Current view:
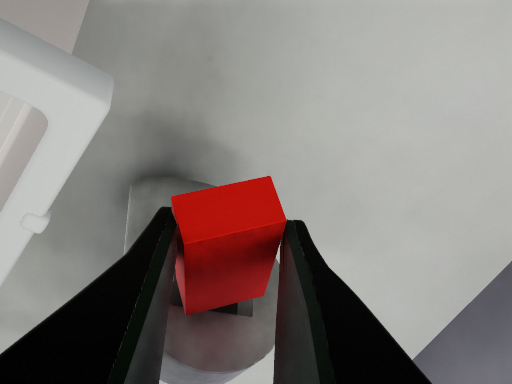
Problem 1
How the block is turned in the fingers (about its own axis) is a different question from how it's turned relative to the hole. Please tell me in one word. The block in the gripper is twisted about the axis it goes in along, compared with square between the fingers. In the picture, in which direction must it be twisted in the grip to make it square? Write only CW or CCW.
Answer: CW
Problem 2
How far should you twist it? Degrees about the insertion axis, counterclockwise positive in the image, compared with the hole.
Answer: -18
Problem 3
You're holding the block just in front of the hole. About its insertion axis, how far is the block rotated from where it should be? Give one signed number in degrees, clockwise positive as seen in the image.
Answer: -18°
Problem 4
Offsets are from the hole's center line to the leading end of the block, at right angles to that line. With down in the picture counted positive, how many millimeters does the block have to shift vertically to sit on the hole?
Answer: -0.6 mm
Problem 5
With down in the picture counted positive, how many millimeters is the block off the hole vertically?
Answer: 0.6 mm
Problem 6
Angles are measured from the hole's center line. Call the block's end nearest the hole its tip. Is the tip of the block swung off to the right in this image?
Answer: Yes.
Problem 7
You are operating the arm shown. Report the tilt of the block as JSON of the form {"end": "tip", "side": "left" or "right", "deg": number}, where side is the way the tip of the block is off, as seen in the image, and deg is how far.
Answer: {"end": "tip", "side": "right", "deg": 15}
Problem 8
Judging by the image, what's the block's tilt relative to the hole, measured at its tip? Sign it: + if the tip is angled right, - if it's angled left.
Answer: 15°
